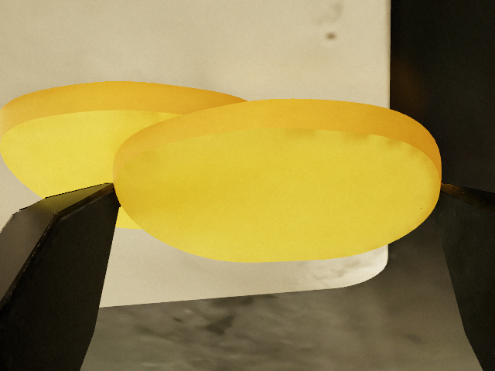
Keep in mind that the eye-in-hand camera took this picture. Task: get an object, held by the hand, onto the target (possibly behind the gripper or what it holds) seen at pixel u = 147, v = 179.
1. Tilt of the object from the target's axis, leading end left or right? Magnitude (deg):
Left, 1 degree
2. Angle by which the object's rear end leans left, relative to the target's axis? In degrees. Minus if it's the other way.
-1
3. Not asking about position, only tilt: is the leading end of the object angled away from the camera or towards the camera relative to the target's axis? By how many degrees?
Away, 2 degrees
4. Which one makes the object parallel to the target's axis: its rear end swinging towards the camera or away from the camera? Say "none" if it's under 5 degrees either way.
none
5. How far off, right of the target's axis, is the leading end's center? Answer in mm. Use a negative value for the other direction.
29.0
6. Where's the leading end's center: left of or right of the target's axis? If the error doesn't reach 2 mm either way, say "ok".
Right
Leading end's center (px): (275, 185)
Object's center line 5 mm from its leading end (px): (276, 203)
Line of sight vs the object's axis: 52 degrees
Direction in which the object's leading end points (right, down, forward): [0.00, -0.78, 0.62]
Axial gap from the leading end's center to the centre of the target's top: 1.1 mm
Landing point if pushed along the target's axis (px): (275, 181)
